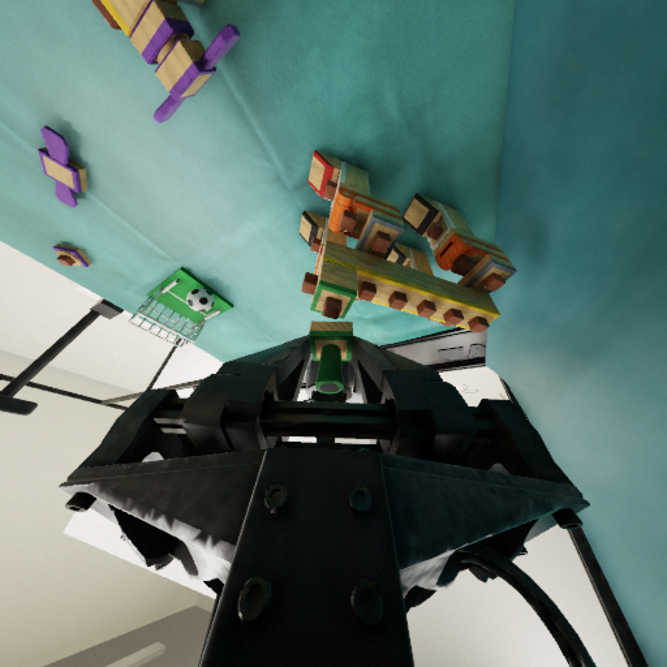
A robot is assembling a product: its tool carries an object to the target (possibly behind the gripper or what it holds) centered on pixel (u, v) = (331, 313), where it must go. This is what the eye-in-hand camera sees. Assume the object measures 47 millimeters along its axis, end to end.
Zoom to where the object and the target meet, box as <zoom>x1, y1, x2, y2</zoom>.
<zoom>260, 260, 400, 400</zoom>
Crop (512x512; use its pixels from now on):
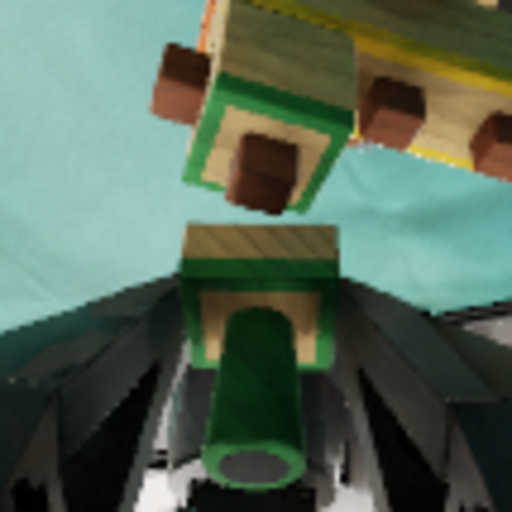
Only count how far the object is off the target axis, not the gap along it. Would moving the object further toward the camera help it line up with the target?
Yes
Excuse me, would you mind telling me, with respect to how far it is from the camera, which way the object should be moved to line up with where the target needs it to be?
Nearer the camera
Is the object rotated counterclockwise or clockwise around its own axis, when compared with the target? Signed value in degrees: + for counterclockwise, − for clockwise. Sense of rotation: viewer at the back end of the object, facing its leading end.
18
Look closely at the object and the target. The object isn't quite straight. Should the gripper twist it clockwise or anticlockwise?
clockwise
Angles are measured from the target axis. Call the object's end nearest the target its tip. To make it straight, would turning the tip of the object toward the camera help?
Yes
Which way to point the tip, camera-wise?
Toward the camera.
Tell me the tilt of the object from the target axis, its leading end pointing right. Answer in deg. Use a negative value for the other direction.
-2
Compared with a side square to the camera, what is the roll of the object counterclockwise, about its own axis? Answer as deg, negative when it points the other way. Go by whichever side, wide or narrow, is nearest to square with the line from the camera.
3
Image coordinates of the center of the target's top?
(260, 195)
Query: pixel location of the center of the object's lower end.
(262, 271)
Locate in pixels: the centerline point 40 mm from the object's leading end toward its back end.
(255, 433)
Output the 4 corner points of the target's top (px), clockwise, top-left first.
(240, 168), (298, 184), (279, 220), (224, 206)
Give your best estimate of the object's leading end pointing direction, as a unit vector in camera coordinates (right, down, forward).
[0.03, -0.74, 0.67]
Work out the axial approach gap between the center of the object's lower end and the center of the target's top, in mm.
10.2 mm
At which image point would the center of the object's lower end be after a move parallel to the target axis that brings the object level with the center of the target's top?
(265, 234)
